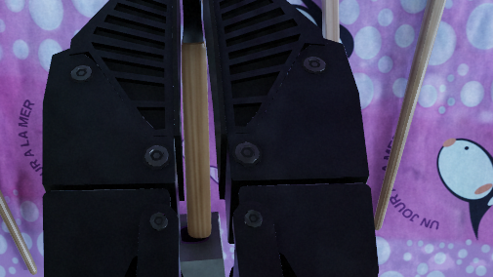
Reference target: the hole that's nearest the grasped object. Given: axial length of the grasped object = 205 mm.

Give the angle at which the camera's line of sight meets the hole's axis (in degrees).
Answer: 38 degrees
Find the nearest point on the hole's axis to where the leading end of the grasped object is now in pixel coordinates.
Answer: [193, 233]
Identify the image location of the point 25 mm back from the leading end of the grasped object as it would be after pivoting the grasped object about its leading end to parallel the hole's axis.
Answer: [194, 193]
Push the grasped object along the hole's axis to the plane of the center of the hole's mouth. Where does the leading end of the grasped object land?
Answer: [199, 234]
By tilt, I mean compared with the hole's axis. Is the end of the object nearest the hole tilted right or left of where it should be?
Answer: left
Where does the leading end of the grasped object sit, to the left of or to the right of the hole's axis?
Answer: Right
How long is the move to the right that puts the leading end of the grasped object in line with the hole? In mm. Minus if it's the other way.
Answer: -2.9
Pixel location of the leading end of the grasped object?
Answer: [199, 233]
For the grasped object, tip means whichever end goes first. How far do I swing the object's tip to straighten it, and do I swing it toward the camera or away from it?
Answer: 6°, toward the camera
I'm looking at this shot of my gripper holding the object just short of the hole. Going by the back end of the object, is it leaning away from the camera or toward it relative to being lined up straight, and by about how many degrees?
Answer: Toward the camera, 6°
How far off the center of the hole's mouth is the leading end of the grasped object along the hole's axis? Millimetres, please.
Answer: 0.5 mm
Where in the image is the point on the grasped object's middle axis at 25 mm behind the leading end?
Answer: [198, 198]
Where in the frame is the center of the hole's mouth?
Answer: [193, 234]
